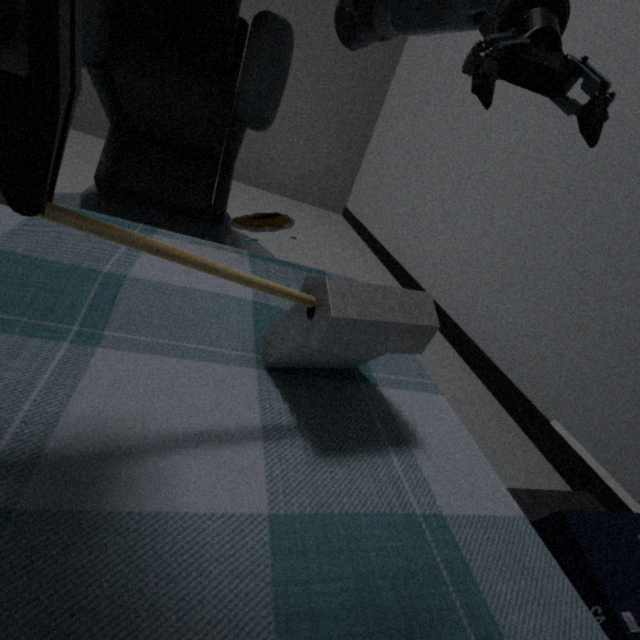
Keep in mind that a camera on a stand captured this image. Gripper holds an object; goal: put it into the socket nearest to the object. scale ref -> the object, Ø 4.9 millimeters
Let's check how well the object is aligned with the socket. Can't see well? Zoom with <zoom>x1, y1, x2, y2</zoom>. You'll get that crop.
<zoom>260, 230, 360, 330</zoom>
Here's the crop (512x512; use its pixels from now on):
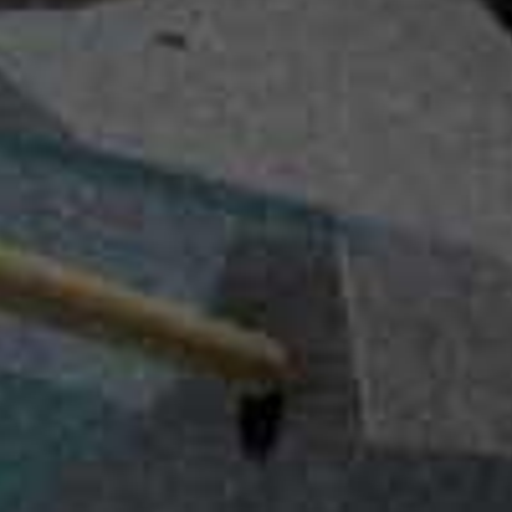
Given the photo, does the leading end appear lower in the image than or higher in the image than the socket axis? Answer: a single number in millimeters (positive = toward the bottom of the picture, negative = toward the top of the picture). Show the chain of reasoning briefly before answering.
Leading end at [270, 371], socket at [259, 415]
Gap along the axis ≈ 0.4 mm
Pushed straight in, it lands at [275, 372]
Its miss has a component of 44.8 px toward the top of the picture
Scale that way ≈ 12.03 px/mm
Offset = 44.8 / 12.03 = 3.7 mm
Answer: -3.7
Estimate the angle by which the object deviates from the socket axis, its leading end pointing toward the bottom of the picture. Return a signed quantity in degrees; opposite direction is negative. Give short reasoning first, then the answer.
Leading end at [270, 371]
20 mm back along its center line: [58, 298]
If it were straight, that would be at [45, 346]
The difference has a component of 48.8 px toward the top of the picture
At about 12.98 px/mm, that's 48.8 / 12.98 = 3.8 mm
Its tail end leans asin(3.8 / 20) = 11° that way, so its leading end points toward the bottom of the picture
Answer: 11
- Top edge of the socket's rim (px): [263, 374]
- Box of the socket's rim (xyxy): [240, 375, 280, 455]
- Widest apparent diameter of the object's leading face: 59 px
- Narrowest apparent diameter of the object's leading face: 30 px
